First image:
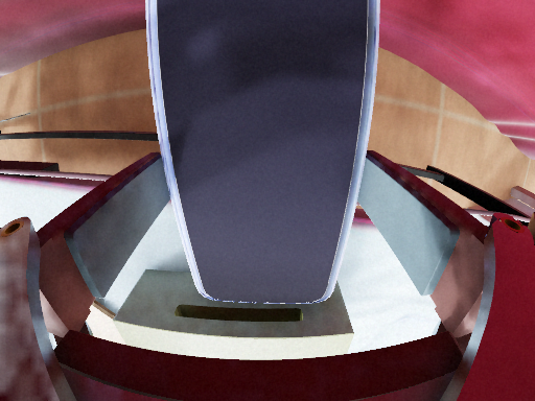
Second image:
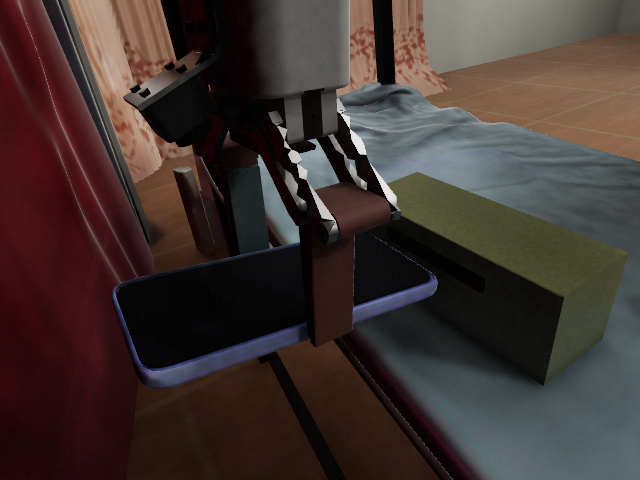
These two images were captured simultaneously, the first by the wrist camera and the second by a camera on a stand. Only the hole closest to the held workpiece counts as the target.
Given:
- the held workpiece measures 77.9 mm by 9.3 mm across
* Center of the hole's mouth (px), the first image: [236, 314]
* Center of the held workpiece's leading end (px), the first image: [264, 298]
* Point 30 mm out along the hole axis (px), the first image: [232, 277]
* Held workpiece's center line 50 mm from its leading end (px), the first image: [263, 235]
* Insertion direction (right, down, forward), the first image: [0.02, 0.93, 0.37]
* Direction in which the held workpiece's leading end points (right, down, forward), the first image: [0.00, 0.85, 0.53]
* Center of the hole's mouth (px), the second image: [430, 256]
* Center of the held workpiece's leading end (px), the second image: [399, 256]
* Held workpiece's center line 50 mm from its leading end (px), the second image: [332, 275]
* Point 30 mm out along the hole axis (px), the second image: [392, 275]
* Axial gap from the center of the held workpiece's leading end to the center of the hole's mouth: 10 mm
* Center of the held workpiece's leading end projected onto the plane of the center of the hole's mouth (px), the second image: [411, 251]
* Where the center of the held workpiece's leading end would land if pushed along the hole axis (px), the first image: [264, 309]
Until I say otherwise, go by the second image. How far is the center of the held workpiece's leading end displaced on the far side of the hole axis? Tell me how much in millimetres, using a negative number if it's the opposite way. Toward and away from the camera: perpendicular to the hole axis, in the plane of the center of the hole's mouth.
15
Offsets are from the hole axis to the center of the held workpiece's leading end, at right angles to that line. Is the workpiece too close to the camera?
No.
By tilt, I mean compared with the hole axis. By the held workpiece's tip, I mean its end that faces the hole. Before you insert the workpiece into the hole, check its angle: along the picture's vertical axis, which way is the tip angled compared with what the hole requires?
Down
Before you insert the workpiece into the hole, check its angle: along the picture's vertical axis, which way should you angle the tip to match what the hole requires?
Up
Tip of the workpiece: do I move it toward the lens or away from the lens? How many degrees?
Toward the lens, 6.6°
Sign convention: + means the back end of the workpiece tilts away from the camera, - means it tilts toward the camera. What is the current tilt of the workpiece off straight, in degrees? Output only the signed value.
-6.6
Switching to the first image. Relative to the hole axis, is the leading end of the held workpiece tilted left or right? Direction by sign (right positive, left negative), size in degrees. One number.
0.5
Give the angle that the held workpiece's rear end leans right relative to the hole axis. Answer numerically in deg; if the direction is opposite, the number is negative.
-0.5
